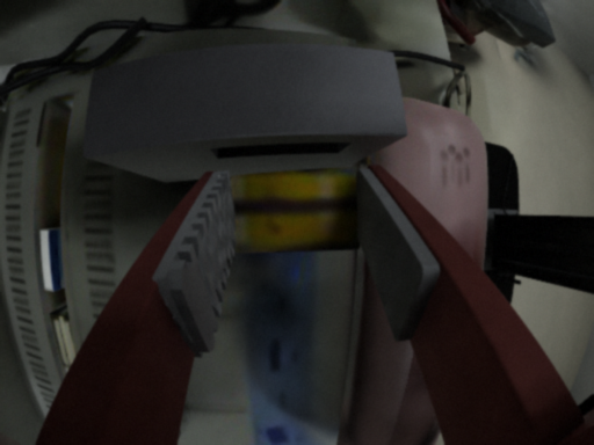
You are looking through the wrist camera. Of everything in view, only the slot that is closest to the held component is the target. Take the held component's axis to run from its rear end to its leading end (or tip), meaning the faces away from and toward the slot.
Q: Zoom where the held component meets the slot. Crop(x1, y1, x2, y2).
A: crop(130, 30, 420, 320)
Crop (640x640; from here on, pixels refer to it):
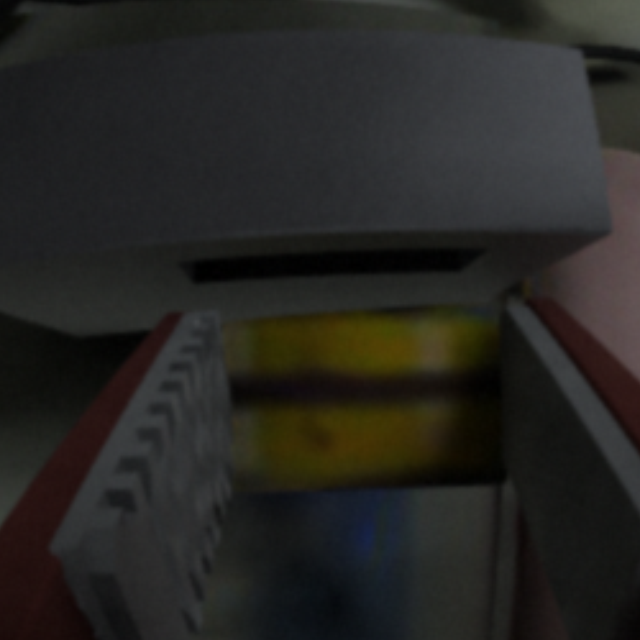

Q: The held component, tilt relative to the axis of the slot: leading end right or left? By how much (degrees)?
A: left, 0.5°

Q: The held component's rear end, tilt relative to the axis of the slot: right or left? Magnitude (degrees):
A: right, 0.5°

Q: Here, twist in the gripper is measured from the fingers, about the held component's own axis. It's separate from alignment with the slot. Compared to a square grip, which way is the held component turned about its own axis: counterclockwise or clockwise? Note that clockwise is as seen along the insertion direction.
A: counterclockwise

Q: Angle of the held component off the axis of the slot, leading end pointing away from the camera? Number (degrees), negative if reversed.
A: -2.7

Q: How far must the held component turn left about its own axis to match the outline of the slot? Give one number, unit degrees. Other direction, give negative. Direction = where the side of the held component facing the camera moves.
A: -8.8
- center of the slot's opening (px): (331, 264)
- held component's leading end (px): (360, 313)
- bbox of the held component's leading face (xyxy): [219, 301, 500, 326]
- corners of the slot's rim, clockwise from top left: (175, 261), (489, 248), (459, 271), (193, 283)
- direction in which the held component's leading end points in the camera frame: [-0.07, -0.99, -0.09]
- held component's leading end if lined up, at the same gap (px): (334, 314)
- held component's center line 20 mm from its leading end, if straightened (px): (369, 467)
